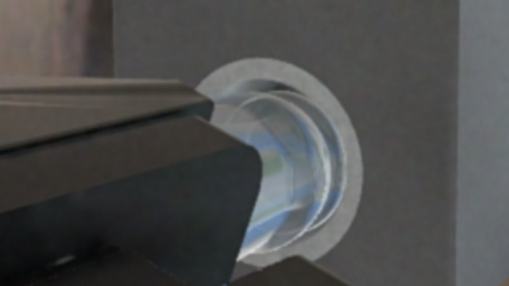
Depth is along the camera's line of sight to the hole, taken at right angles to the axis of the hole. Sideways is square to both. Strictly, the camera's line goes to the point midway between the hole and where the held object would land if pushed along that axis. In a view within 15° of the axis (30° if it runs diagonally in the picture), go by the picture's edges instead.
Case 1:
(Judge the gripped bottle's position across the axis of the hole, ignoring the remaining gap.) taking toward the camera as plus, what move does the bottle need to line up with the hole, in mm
-13.8 mm
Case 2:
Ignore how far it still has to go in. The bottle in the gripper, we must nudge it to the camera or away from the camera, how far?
Away from the camera, 13.8 mm.
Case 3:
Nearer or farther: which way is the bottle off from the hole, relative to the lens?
Nearer
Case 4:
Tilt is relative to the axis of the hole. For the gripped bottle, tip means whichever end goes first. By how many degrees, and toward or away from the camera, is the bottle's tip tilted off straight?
3.7 degrees, toward the camera.
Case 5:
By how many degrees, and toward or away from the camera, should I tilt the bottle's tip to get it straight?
3.7 degrees, away from the camera.
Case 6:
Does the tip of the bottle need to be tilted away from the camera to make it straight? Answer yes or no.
yes
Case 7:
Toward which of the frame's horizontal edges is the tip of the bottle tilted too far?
Toward the bottom edge
